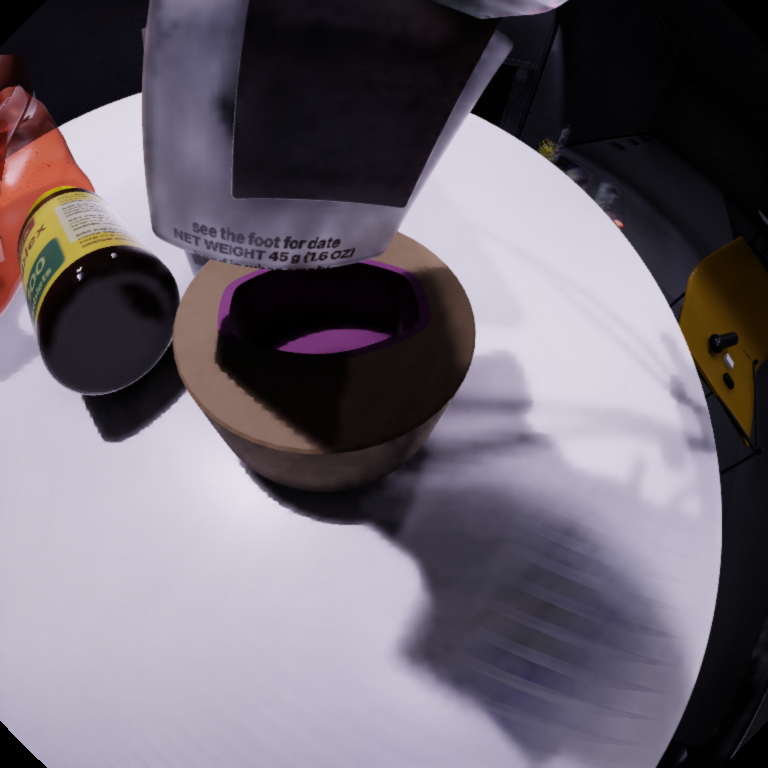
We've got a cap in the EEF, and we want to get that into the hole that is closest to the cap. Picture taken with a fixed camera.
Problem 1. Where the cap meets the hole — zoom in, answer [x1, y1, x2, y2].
[170, 120, 560, 510]
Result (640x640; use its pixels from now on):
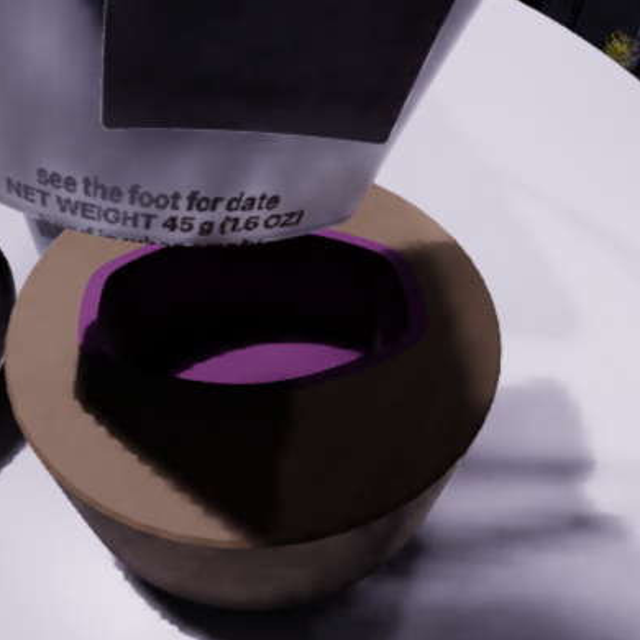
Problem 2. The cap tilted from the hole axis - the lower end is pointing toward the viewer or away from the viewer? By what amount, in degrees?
away, 9 degrees
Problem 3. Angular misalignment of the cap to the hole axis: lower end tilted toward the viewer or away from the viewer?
away
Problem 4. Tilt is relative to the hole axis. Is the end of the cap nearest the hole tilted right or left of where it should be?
left
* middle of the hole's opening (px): x=252, y=296
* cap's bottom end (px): x=170, y=150
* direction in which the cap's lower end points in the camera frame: [-0.37, 0.37, 0.85]
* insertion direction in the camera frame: [-0.12, 0.50, 0.86]
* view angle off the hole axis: 43 degrees
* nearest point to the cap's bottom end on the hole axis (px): x=252, y=148
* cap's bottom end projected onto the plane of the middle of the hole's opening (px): x=187, y=298
